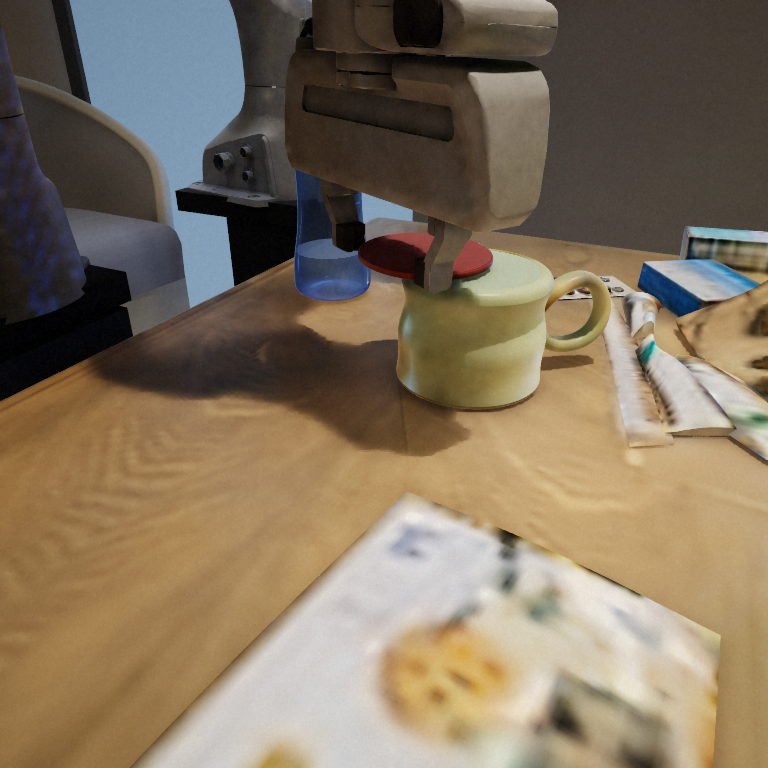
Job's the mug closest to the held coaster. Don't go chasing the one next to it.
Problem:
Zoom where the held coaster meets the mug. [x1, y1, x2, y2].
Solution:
[230, 0, 700, 470]
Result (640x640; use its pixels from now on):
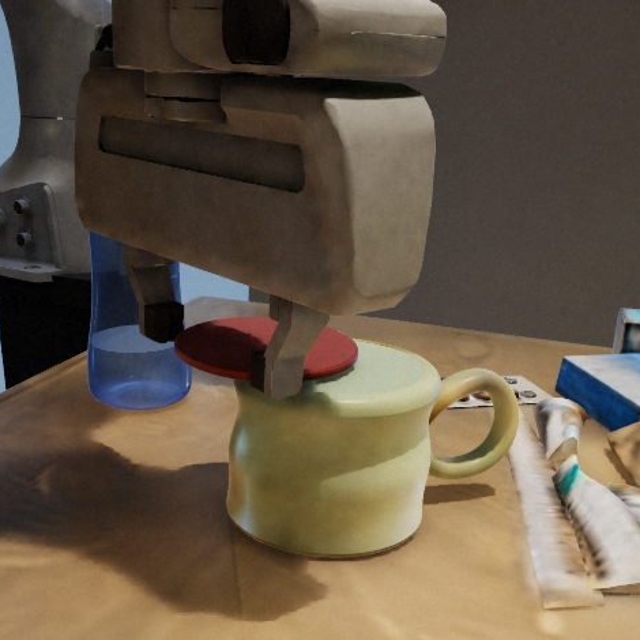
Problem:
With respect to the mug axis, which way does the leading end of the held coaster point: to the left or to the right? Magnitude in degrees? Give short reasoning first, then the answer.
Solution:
Leading end at (265, 350)
10 mm back along its center line: (266, 330)
If it were straight, that would be at (266, 330)
The difference has a component of 0.4 px to the right
At about 2.06 px/mm, that's 0.4 / 2.06 = 0.2 mm
Its top leans asin(0.2 / 10) = 1° that way, so its leading end points to the left
Answer: left, 1 degree
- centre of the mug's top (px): (336, 363)
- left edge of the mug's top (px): (239, 359)
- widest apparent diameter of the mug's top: 196 px
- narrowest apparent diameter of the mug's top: 62 px
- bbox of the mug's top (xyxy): [240, 335, 435, 398]
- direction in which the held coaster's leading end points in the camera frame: [-0.02, 0.87, 0.50]
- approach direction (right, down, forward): [-0.01, 0.87, 0.49]
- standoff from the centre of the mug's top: 3.3 mm
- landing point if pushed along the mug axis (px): (265, 356)
